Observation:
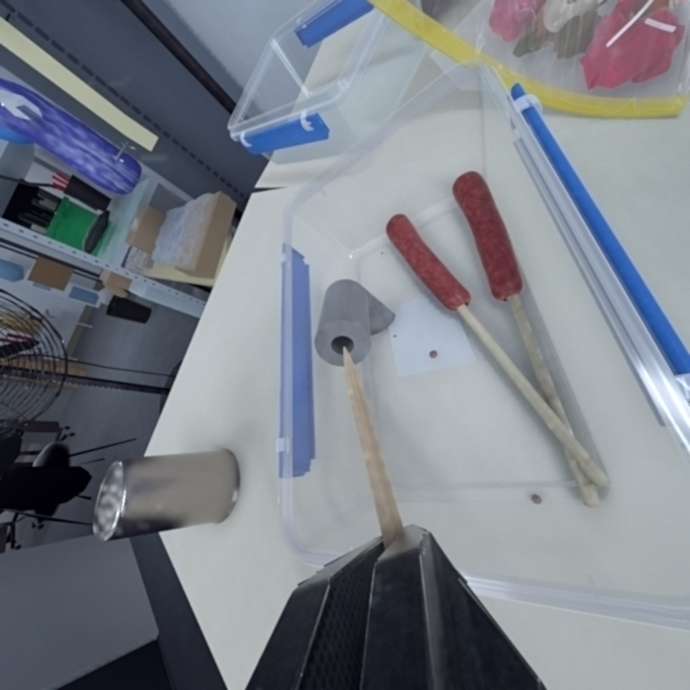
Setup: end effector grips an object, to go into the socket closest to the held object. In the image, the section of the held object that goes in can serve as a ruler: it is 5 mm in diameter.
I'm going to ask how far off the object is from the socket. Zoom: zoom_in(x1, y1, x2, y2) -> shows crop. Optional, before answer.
zoom_in(290, 300, 390, 400)
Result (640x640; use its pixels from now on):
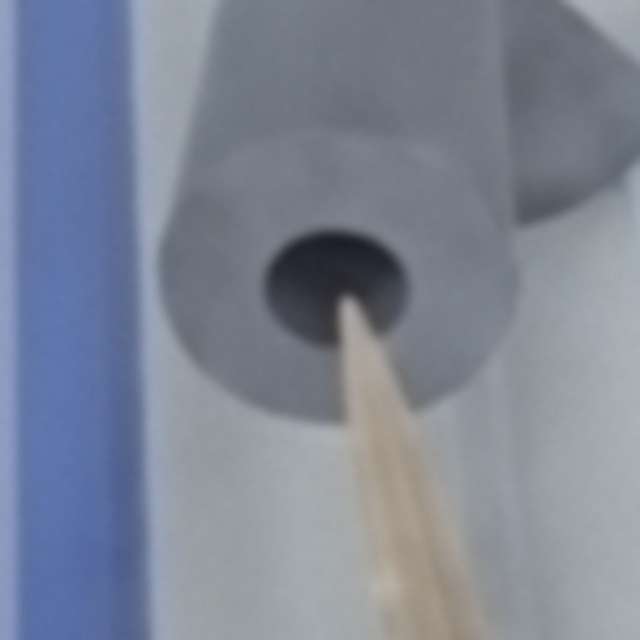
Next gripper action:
Tilt the object's back end 12 degrees left and 3 degrees toward the camera, pivoting on its leading end. Shift the object 4.7 mm away from the camera. Then guide it straight in.
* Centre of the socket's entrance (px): (336, 290)
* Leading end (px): (346, 296)
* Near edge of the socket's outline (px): (340, 228)
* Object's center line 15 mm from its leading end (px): (391, 466)
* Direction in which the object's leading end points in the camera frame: [-0.17, -0.63, 0.76]
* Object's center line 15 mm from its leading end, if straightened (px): (336, 455)
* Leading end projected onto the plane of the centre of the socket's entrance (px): (350, 233)
